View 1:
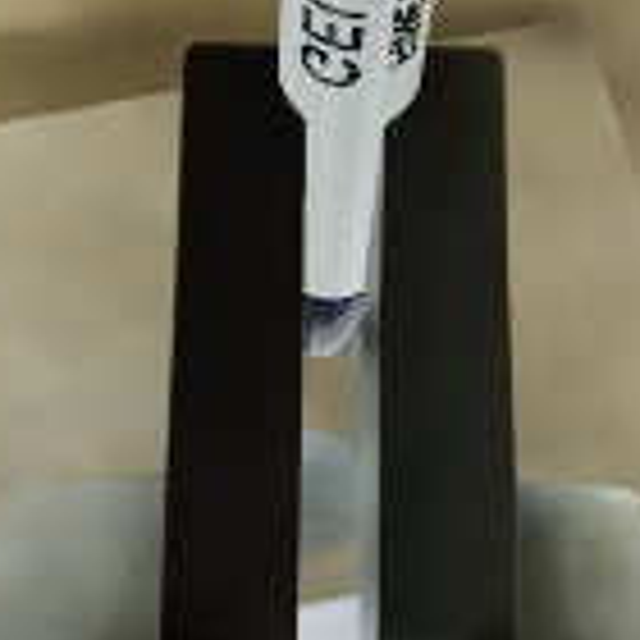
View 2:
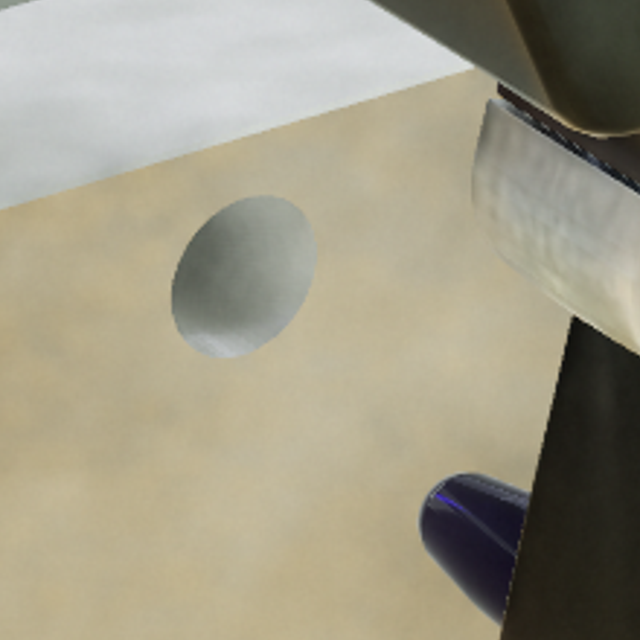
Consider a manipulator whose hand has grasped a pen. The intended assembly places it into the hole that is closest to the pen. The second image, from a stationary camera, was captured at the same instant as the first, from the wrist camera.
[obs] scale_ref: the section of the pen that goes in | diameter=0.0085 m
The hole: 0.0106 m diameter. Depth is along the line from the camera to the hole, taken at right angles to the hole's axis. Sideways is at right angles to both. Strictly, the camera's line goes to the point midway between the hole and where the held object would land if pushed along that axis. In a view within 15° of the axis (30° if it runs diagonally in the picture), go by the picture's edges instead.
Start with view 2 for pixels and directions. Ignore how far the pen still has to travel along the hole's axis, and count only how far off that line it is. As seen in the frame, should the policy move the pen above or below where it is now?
Above
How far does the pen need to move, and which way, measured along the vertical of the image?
4.5 mm toward the top
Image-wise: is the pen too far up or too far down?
Too far down
